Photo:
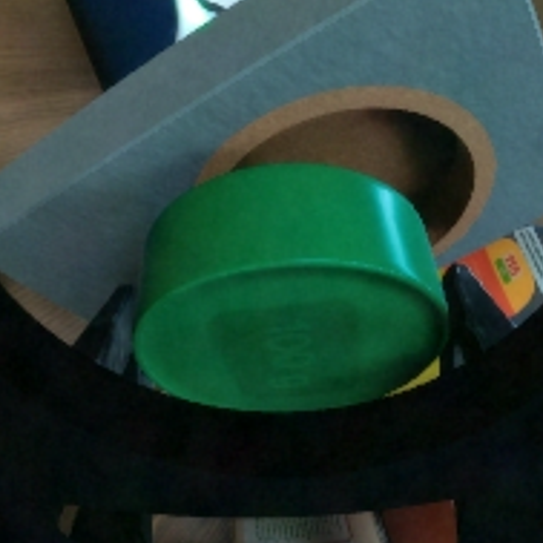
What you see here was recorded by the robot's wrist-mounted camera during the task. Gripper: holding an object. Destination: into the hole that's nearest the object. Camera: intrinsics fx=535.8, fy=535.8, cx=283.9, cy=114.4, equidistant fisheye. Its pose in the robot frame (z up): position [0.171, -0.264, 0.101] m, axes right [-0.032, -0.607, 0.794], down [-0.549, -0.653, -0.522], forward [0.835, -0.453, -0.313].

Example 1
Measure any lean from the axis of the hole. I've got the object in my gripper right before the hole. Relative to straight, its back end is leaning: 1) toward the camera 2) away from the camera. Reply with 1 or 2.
1

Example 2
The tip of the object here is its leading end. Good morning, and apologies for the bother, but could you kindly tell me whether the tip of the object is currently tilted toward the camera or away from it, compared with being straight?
Away

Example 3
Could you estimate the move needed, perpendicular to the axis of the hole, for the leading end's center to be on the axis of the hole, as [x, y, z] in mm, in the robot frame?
[1.4, -9.5, 14.8]

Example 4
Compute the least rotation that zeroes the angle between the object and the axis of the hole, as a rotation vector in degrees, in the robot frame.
[0, 0, 6]

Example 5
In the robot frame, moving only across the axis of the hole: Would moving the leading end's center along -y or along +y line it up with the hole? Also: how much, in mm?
9 mm -y

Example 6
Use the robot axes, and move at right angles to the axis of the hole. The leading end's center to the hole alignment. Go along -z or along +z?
+z
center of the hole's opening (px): (348, 212)
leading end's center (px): (286, 270)
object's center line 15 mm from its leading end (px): (290, 324)
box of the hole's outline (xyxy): [212, 108, 474, 285]
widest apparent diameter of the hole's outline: 268 px
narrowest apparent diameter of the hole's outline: 169 px
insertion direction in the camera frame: [-0.12, -0.64, 0.76]
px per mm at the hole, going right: 3.9
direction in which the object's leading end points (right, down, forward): [-0.06, -0.58, 0.81]
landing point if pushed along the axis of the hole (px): (279, 222)
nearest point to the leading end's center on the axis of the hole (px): (360, 259)
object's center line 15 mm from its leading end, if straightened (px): (294, 326)
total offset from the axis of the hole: 18 mm
